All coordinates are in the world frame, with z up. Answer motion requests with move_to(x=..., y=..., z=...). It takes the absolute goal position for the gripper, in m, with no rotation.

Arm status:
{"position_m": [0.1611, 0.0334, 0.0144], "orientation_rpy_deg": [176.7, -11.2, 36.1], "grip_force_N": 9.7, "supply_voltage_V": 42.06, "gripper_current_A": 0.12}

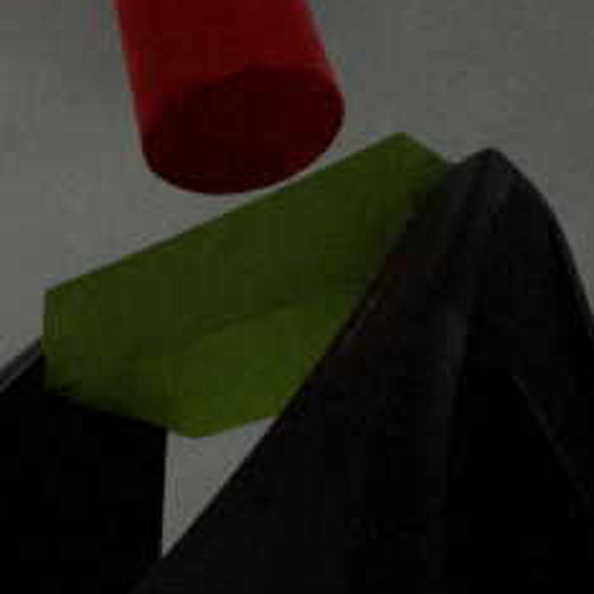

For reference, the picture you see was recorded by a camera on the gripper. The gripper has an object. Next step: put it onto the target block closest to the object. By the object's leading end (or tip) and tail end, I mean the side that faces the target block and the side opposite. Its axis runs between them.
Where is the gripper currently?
[0.1611, 0.0334, 0.0144]

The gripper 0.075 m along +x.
move_to(x=0.2361, y=0.0334, z=0.0144)

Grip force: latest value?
9.7 N

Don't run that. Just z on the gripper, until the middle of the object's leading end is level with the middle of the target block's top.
move_to(x=0.1611, y=0.0334, z=-0.0020)
